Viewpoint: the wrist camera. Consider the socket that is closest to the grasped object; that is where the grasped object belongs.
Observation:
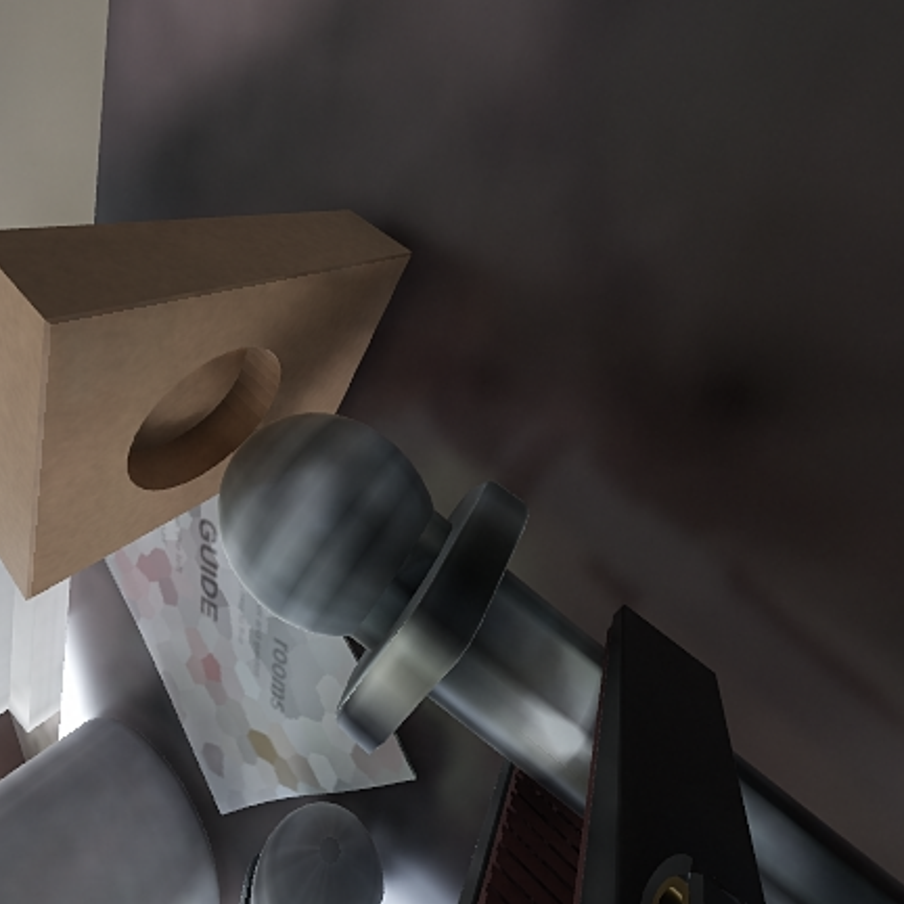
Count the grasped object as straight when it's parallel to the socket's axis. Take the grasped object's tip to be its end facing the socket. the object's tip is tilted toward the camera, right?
yes

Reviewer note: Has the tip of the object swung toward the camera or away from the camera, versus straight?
The tip has swung 7° toward the camera.

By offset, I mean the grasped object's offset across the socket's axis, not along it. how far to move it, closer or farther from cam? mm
closer, 9.1 mm

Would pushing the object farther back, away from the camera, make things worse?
Yes

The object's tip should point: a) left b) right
b

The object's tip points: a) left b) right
a

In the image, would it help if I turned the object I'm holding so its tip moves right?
Yes
